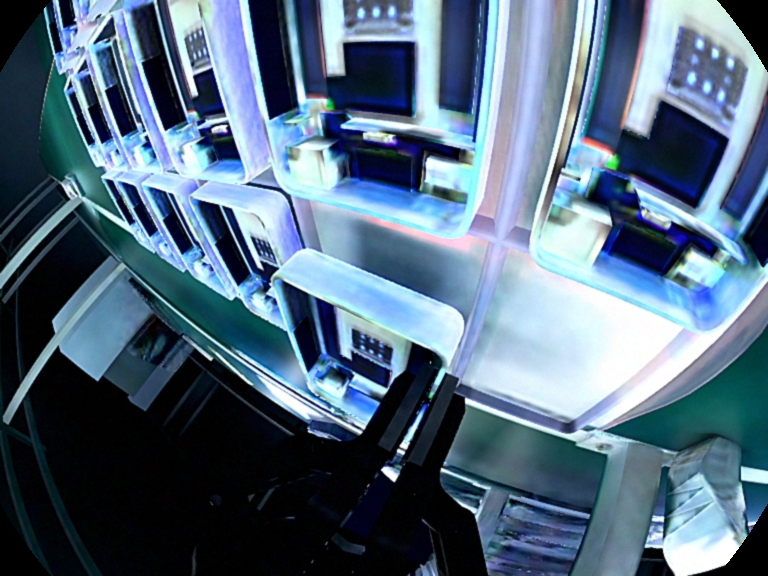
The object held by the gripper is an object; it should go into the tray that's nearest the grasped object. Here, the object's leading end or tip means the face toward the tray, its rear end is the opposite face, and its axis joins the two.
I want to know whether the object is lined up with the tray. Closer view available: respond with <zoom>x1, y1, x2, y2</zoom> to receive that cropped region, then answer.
<zoom>180, 130, 560, 510</zoom>
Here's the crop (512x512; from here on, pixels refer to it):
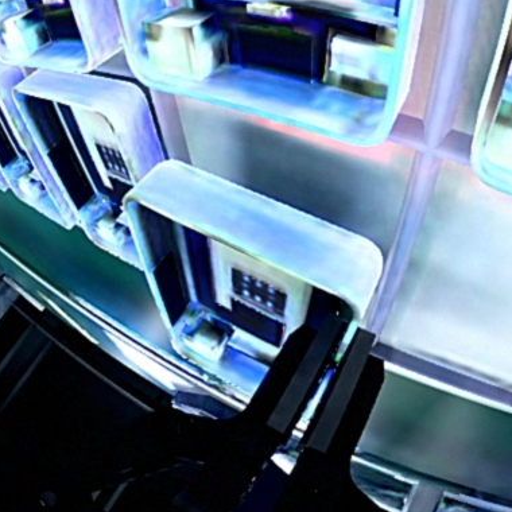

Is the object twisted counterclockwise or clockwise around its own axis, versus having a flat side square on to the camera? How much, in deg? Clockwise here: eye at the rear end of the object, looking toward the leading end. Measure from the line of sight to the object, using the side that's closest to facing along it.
14 degrees counterclockwise

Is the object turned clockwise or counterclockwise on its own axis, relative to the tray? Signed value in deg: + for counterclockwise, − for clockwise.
-5

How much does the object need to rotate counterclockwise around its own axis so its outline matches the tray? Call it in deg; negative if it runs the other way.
5

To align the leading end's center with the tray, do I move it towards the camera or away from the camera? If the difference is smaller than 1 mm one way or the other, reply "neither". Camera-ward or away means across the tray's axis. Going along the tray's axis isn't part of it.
towards

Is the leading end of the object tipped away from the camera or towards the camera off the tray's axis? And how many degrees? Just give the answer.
4 degrees away
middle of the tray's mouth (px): (278, 244)
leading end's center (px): (260, 298)
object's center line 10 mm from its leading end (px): (246, 320)
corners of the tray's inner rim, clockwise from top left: (152, 81), (422, 151), (362, 350), (213, 285)
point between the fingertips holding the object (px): (337, 354)
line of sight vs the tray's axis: 59 degrees

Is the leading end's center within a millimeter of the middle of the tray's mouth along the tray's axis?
no
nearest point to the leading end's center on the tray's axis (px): (252, 286)
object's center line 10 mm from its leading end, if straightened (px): (246, 321)
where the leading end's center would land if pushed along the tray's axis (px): (285, 258)
